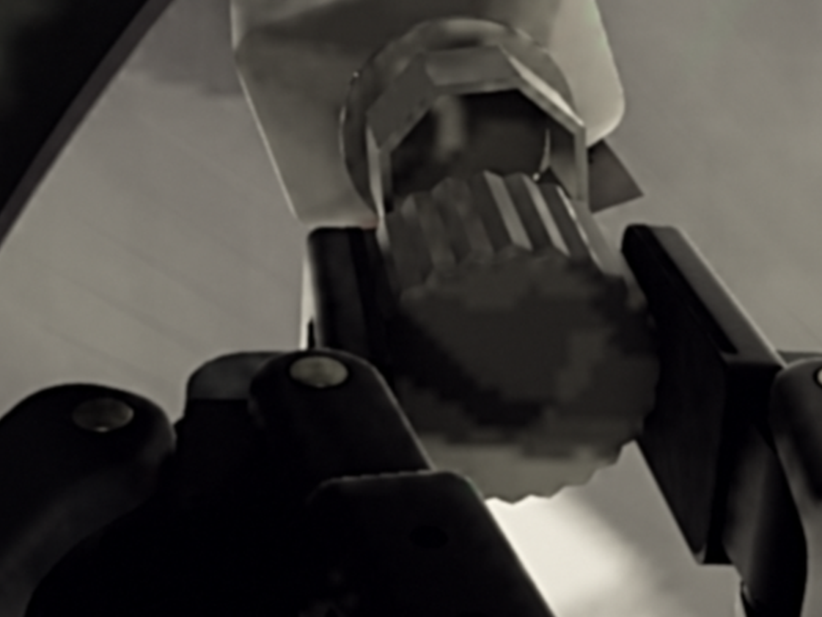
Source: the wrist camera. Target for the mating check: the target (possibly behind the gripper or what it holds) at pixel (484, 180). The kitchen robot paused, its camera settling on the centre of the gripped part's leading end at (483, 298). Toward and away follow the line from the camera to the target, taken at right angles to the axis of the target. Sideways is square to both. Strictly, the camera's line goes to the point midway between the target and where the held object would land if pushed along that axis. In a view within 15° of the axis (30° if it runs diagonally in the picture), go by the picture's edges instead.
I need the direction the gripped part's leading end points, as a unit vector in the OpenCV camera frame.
[0.00, -0.38, 0.92]
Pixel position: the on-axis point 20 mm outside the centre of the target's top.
(516, 241)
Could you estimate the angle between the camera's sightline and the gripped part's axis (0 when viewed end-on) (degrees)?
30°
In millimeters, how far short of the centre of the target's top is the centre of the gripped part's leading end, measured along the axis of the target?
12.3 mm
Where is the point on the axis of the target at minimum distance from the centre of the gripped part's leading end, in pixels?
(503, 216)
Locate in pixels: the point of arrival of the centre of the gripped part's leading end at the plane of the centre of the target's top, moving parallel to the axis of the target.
(466, 258)
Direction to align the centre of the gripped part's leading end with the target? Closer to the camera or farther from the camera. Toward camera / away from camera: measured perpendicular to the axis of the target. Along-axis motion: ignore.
closer
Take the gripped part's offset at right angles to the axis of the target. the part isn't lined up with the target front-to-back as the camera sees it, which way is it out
back, away from the camera
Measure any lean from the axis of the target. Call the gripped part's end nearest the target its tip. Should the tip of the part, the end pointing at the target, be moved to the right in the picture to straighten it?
No
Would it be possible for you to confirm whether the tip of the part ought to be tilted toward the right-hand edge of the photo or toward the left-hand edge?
It ought to be tilted toward the left-hand edge.
